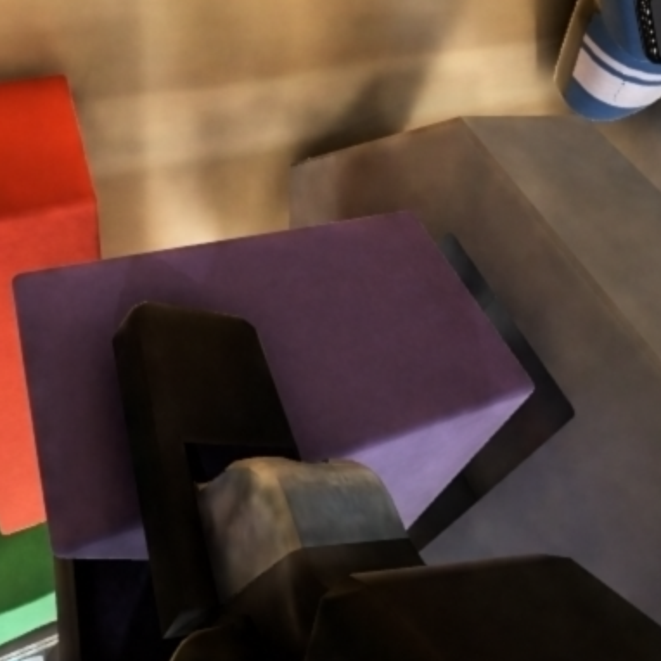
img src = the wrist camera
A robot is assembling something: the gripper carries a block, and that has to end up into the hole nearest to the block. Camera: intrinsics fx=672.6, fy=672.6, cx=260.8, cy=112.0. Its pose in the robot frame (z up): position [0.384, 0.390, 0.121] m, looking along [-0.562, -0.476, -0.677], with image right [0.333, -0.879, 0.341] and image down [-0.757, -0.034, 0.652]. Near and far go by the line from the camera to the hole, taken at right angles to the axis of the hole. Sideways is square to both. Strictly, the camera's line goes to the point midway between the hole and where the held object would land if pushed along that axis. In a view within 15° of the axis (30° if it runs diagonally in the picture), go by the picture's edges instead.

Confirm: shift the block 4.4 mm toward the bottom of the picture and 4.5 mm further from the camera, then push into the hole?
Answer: Not yet. Tilt the block's tail end 3° toward the top of the picture and 3° nearer to the camera, pivoting on its leading end. Then make that move, and push it straight in.

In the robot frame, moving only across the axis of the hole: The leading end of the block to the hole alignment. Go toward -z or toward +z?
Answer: +z

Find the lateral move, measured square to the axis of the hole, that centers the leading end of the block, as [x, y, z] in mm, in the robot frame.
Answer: [-5.8, -0.3, 2.5]

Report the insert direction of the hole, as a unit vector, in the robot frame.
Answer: [0.05, -1.00, 0.00]

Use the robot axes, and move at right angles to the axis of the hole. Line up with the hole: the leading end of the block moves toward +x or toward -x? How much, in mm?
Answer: -x, 5.8 mm

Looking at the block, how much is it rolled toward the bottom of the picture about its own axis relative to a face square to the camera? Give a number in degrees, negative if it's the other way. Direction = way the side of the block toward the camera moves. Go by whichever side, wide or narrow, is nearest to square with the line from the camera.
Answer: -20

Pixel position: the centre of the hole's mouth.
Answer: (419, 413)

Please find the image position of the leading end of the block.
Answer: (395, 395)

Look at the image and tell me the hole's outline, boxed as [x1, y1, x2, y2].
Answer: [322, 228, 577, 577]

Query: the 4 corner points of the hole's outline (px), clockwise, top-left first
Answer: (449, 228), (577, 413), (392, 577), (322, 413)

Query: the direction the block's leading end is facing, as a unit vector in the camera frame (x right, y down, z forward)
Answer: [0.90, -0.07, 0.43]

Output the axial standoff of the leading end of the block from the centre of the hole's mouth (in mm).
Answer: 7.7 mm

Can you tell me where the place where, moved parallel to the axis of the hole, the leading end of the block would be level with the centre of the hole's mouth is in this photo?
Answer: (424, 388)
